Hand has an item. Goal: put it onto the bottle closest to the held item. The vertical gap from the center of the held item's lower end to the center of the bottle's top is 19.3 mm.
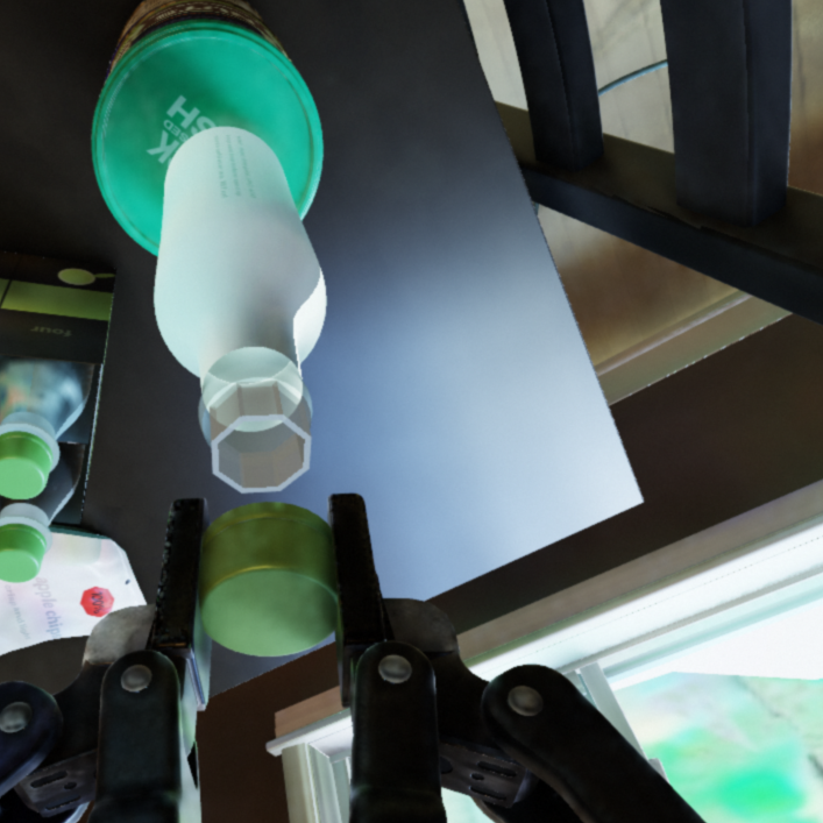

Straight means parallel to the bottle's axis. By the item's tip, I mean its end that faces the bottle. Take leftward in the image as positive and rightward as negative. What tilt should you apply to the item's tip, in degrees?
4.6°
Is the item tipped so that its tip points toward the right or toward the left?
Its tip points toward the right.
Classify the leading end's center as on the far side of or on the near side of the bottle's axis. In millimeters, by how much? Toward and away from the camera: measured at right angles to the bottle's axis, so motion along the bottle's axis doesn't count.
8.8 mm to the far side
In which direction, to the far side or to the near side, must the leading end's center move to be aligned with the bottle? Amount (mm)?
8.8 mm to the near side
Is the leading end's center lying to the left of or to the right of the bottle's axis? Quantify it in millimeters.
1.0 mm left
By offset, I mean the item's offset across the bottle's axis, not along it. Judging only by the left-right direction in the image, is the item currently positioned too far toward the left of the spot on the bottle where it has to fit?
Yes
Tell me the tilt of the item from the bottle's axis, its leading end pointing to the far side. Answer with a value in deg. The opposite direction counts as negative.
0.4
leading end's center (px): [268, 551]
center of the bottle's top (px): [261, 455]
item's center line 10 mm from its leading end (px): [269, 590]
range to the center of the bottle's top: 14.6 cm
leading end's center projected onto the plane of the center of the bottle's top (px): [260, 487]
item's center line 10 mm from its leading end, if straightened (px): [273, 590]
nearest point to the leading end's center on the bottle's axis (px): [269, 519]
